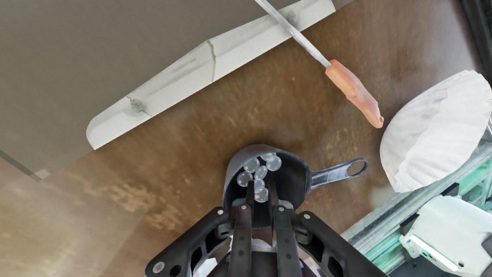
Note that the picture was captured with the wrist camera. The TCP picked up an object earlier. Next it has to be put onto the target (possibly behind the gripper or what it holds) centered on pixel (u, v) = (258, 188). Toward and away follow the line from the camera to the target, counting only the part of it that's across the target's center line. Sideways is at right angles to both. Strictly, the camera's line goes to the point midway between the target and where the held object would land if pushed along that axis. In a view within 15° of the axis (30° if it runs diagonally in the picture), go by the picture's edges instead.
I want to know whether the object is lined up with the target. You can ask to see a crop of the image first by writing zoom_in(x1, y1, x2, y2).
zoom_in(210, 140, 310, 240)
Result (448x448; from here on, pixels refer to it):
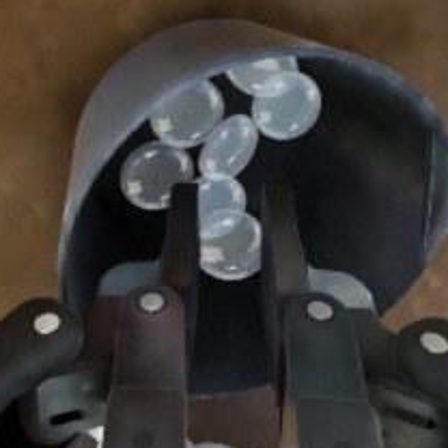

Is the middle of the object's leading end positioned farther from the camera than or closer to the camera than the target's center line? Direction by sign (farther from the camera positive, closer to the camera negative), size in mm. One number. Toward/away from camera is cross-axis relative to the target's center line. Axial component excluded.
0.0

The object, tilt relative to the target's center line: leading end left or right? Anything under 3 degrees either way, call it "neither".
right

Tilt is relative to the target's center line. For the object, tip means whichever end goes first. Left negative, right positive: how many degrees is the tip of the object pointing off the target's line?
18°

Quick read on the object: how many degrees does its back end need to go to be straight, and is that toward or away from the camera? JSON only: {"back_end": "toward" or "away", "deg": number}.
{"back_end": "away", "deg": 11}

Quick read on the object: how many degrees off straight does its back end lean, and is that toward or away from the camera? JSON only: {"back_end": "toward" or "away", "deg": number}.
{"back_end": "toward", "deg": 11}
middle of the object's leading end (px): (229, 235)
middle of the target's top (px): (219, 218)
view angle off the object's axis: 38 degrees
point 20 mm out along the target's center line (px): (249, 272)
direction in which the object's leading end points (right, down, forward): [0.08, -0.33, 0.94]
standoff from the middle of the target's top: 6.8 mm
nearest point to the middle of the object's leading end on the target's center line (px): (229, 235)
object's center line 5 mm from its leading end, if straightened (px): (236, 248)
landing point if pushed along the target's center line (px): (219, 218)
